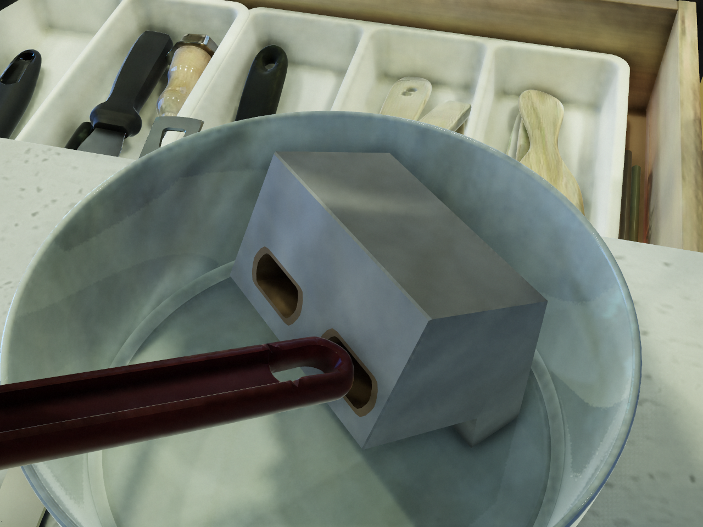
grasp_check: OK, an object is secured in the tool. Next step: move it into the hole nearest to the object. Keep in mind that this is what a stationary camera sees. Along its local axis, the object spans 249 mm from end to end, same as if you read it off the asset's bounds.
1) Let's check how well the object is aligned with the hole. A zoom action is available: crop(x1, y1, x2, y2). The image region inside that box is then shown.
crop(110, 237, 400, 527)
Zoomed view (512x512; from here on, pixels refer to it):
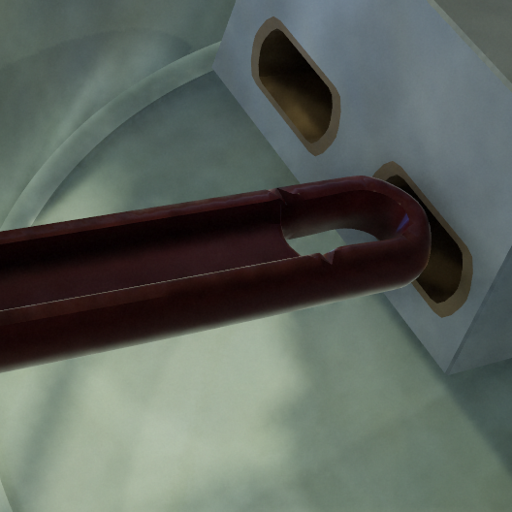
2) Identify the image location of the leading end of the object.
(419,223)
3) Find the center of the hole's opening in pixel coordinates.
(416,238)
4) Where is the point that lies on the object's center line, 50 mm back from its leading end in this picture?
(128,275)
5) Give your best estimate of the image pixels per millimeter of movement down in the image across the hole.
6.4
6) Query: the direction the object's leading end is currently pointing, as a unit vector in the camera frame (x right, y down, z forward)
[0.77, -0.07, 0.63]
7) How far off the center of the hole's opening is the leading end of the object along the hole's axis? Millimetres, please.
3 mm
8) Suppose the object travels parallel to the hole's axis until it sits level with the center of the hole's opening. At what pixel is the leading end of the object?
(431,221)
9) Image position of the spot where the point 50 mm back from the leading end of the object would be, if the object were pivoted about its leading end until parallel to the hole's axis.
(133,277)
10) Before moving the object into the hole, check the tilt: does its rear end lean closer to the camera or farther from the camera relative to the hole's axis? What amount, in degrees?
farther, 1°
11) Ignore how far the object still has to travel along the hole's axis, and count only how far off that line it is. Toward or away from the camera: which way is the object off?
Toward the camera
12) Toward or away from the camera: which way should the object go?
Away from the camera
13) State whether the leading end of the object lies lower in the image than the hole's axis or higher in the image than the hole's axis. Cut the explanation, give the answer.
higher
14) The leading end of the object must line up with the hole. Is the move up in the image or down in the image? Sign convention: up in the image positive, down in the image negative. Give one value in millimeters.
-2
